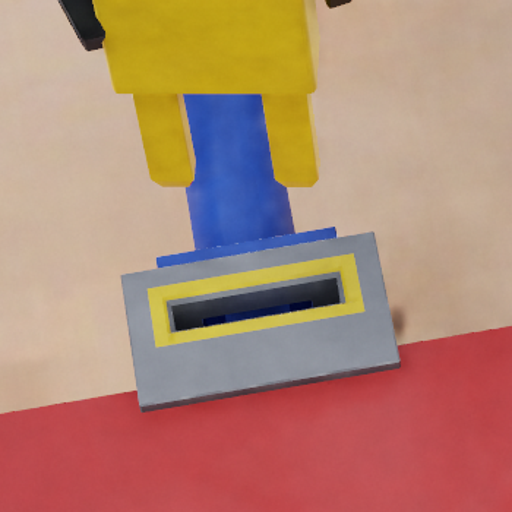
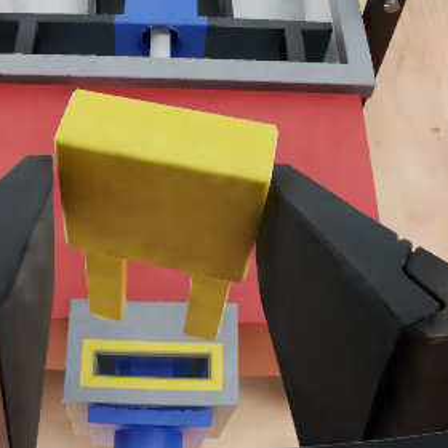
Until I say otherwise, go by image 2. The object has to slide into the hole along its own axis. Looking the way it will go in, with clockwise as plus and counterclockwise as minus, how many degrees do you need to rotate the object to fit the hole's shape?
-12°
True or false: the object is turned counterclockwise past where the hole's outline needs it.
False
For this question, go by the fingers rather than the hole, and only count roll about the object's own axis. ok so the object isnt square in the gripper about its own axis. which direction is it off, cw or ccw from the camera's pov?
cw
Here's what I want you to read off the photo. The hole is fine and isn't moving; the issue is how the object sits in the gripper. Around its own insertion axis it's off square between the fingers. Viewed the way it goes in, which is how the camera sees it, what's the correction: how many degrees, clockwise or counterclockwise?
15 degrees counterclockwise
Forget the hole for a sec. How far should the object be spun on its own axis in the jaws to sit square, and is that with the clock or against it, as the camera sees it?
15 degrees against the clock
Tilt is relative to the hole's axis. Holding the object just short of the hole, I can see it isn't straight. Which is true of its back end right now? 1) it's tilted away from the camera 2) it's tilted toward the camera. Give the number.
1
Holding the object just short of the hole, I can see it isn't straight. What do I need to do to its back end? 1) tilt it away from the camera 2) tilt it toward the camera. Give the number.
2
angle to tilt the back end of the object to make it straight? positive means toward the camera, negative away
+7°
